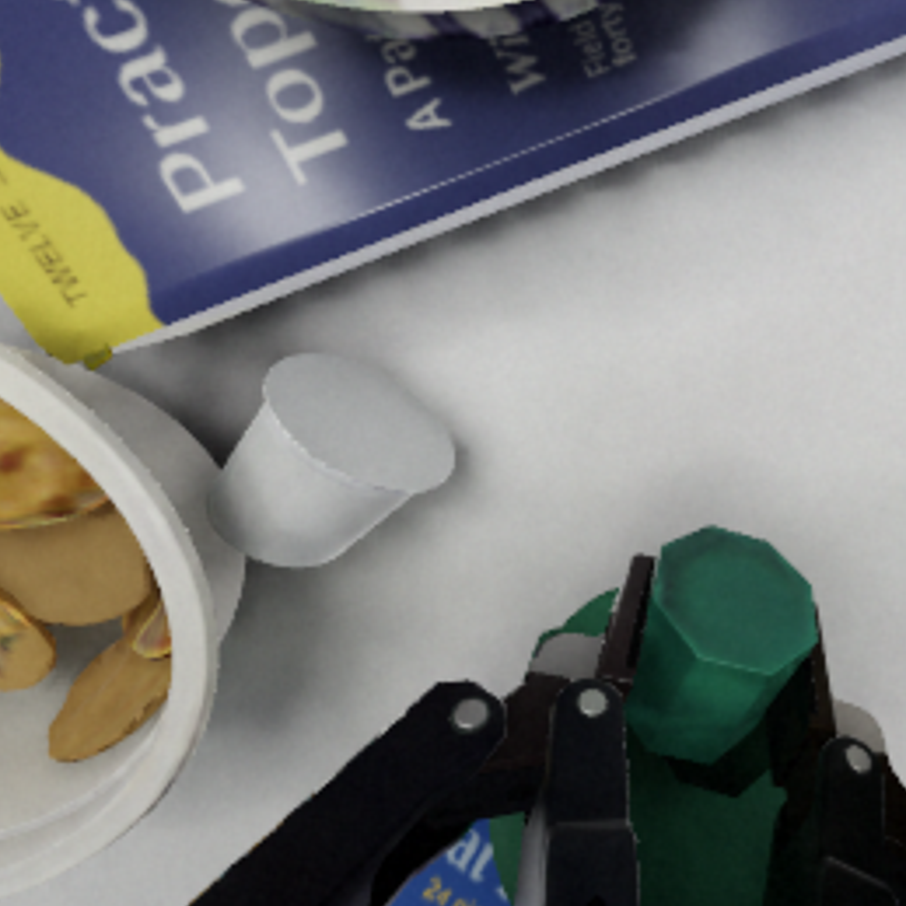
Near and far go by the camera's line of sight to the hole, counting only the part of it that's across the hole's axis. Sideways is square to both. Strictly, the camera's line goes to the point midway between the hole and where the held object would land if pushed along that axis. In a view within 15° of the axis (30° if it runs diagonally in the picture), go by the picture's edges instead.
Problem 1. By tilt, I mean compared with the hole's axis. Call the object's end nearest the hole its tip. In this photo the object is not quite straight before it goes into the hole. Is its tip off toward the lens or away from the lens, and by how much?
Away from the lens, 8°
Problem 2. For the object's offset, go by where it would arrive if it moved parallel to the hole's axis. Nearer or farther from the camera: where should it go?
farther
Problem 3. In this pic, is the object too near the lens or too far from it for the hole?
Too near
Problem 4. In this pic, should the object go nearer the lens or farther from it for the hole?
Farther
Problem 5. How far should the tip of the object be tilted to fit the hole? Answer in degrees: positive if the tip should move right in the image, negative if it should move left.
-5°
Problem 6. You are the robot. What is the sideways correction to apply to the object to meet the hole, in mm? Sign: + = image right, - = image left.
+9.9 mm
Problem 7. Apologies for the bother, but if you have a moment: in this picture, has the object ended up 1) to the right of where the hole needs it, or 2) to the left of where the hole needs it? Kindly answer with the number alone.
2
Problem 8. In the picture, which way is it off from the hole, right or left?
left
